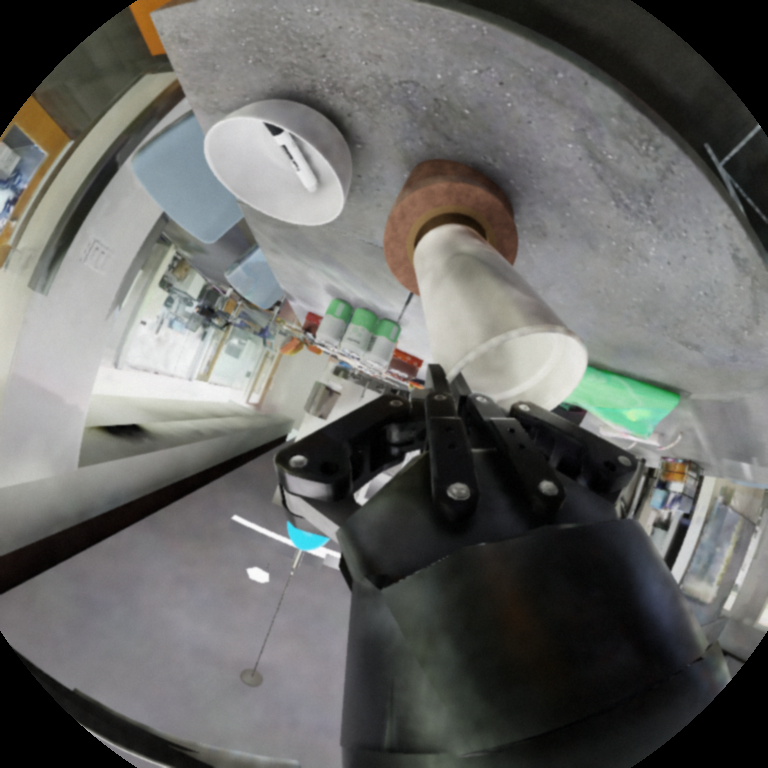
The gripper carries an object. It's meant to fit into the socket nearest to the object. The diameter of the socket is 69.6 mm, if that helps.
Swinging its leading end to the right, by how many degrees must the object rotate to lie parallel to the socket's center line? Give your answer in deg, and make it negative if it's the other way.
9

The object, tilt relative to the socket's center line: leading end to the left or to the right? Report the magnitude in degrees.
Left, 9°

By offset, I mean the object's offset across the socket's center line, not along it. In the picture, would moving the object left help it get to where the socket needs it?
No

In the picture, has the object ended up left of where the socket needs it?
Yes

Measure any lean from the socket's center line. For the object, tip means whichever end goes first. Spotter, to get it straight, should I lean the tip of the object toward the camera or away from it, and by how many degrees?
Away from the camera, 6°

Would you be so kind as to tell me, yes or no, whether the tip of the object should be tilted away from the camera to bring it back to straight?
Yes
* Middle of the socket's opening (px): (452, 247)
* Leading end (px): (449, 256)
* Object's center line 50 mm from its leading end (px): (467, 288)
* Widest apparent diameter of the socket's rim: 75 px
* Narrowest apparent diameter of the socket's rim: 67 px
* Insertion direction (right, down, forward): [0.07, -0.75, 0.66]
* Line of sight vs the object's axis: 33°
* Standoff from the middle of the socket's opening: 17.9 mm
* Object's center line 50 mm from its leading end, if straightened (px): (456, 285)
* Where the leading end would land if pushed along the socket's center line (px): (447, 248)
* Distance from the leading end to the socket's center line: 3.8 mm
